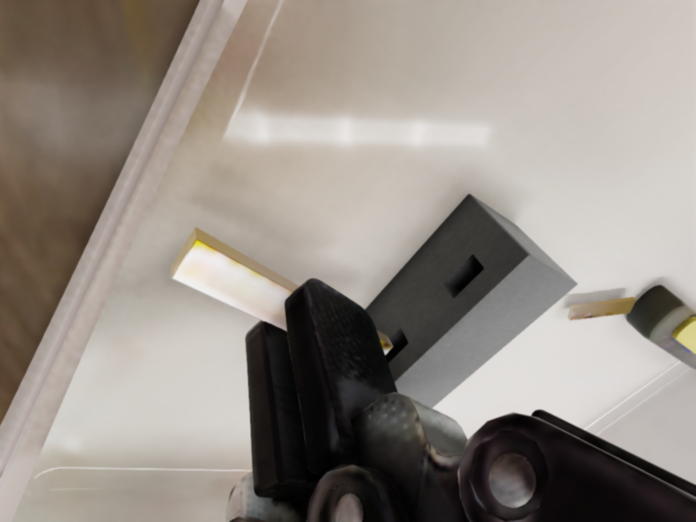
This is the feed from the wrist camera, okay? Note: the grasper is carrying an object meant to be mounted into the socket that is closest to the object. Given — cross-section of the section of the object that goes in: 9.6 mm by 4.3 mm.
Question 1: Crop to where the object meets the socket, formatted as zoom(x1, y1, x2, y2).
zoom(340, 290, 460, 410)
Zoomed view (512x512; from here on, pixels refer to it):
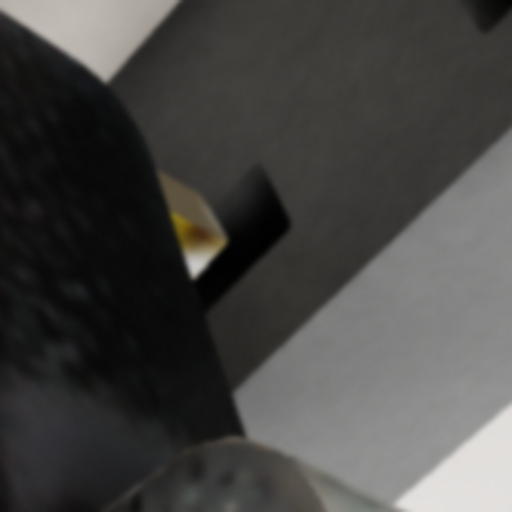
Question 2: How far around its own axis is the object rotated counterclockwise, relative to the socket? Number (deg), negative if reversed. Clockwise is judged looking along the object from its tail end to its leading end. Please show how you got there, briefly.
Across its leading end, its midline runs from (117, 325) to (220, 221)
Matched to the socket, that would run from (114, 317) to (224, 228)
So it's rolled about 8° counterclockwise
=> +8
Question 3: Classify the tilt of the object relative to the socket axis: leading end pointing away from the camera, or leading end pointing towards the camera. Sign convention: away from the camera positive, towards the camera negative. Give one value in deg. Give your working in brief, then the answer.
If it were straight, the object would be seen about 47° from end-on
It's seen about 44° from end-on
Its tail end leans 47 - 44 = 3° towards the camera, so its leading end points away from the camera
=> +3
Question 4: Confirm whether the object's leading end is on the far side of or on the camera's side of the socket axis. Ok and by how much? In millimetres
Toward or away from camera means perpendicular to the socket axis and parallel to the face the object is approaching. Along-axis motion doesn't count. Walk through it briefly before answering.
Leading end at (168, 273), socket at (223, 245)
Gap along the axis ≈ 4.5 mm
Pushed straight in, it lands at (219, 285)
Its miss has a component of 3.9 px towards the camera
Scale that way ≈ 11.17 px/mm
Offset = 3.9 / 11.17 = 0.3 mm
=> 0.3 mm to the camera's side
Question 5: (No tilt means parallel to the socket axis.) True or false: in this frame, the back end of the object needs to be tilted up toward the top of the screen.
False
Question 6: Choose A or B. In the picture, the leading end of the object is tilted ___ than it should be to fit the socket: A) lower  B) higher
A
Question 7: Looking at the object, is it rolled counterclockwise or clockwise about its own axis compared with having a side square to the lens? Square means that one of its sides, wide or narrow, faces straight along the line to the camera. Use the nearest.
Clockwise
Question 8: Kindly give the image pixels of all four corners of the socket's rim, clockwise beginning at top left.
(259, 159), (293, 226), (187, 331), (158, 263)
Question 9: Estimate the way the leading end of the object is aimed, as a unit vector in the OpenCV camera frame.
[0.67, 0.45, 0.58]
